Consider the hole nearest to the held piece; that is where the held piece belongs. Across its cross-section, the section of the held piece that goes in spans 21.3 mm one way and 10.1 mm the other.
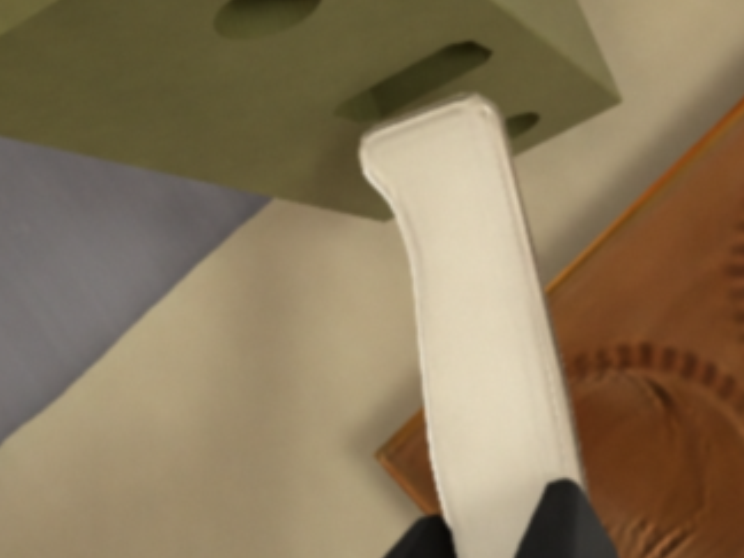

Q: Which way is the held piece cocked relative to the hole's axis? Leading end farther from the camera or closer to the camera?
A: farther
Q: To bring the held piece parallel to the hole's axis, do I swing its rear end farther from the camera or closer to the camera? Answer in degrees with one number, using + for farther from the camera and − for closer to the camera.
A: 6
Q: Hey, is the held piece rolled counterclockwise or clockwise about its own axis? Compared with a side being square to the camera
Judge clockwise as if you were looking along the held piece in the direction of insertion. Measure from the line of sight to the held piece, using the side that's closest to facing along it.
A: counterclockwise
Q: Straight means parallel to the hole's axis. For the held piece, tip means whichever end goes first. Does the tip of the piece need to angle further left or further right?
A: Further left
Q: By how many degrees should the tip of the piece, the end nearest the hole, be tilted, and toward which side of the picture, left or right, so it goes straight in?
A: 10° to the left
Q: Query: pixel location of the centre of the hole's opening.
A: (413, 83)
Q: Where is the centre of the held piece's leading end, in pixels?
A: (427, 115)
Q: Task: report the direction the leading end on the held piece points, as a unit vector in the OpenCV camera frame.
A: [-0.20, -0.91, 0.36]
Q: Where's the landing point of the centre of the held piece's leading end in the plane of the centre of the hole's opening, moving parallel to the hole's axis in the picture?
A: (414, 82)
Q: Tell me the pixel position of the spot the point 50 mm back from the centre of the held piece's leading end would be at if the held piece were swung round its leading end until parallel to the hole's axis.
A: (558, 436)
